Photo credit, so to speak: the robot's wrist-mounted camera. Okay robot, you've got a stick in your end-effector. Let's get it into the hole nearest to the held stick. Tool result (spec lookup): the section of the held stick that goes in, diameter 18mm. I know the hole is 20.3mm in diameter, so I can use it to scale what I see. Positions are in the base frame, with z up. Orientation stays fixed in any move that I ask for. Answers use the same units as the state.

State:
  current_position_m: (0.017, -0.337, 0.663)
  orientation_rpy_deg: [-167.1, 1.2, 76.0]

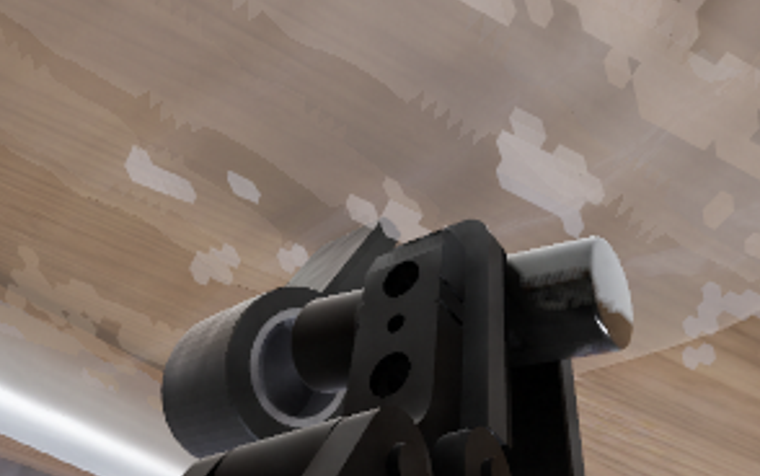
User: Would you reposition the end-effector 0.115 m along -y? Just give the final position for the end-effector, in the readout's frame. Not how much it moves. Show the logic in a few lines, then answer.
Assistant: Now at (0.017, -0.337, 0.663)
Move by (0.000, -0.115, 0.000)
x: 0.017 + 0.000 = 0.017
y: -0.337 - 0.115 = -0.452
z: 0.663 + 0.000 = 0.663
Answer: (0.017, -0.452, 0.663)
